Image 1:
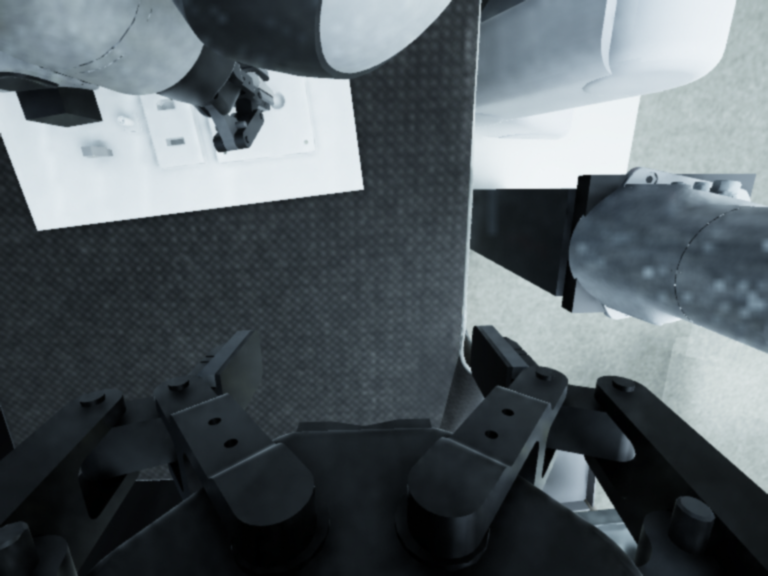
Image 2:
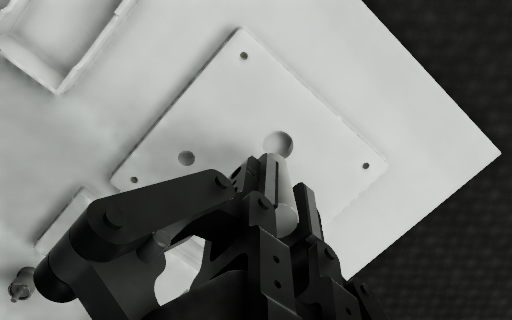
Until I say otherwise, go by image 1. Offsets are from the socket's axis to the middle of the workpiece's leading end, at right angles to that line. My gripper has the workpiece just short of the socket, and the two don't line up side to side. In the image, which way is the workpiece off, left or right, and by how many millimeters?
Left, 5.8 mm
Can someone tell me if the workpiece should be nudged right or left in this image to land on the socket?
It should be nudged right.
